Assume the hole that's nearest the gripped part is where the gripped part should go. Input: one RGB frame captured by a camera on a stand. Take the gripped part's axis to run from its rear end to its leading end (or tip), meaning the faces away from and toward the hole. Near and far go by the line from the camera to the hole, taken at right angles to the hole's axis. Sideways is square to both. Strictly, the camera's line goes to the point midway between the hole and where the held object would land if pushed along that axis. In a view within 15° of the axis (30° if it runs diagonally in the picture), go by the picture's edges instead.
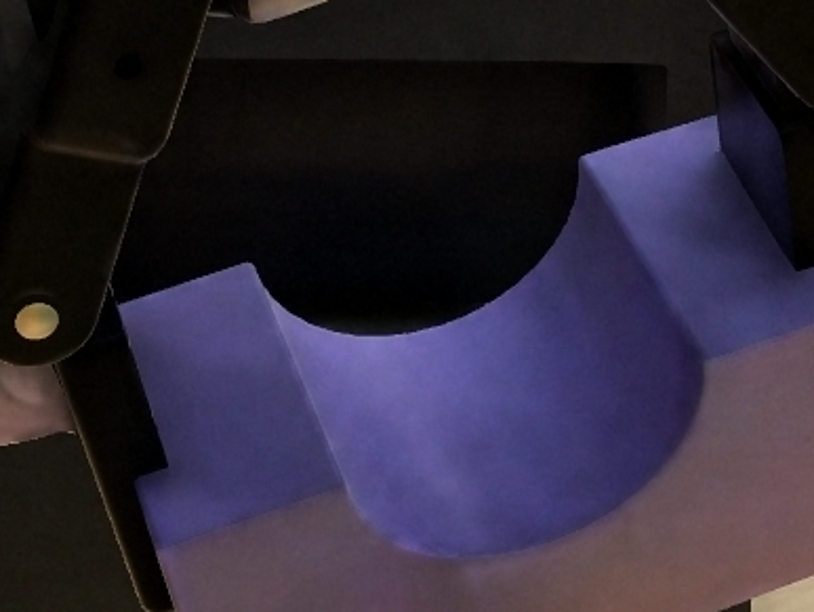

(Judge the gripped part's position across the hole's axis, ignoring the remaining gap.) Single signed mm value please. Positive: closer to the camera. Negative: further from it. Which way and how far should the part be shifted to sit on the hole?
4

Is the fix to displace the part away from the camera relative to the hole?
No

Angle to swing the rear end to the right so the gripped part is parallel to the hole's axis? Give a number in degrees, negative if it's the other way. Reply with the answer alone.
-2

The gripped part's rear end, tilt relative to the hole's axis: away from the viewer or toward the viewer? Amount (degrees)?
25° away

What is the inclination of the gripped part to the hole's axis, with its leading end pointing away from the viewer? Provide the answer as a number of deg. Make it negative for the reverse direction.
-25

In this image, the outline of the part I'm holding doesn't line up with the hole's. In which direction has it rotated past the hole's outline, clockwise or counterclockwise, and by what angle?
Counterclockwise, 15°.

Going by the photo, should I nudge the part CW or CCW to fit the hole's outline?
Nudge it 15° CW.

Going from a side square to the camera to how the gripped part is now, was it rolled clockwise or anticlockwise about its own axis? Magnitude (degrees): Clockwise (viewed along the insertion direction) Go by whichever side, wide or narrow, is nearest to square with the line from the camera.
10° clockwise
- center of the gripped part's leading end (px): [433, 334]
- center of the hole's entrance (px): [380, 207]
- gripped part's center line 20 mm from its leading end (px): [488, 449]
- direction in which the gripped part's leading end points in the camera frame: [-0.34, -0.59, 0.73]
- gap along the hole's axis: 46 mm
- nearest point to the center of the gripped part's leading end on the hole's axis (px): [422, 306]
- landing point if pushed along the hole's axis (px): [390, 231]
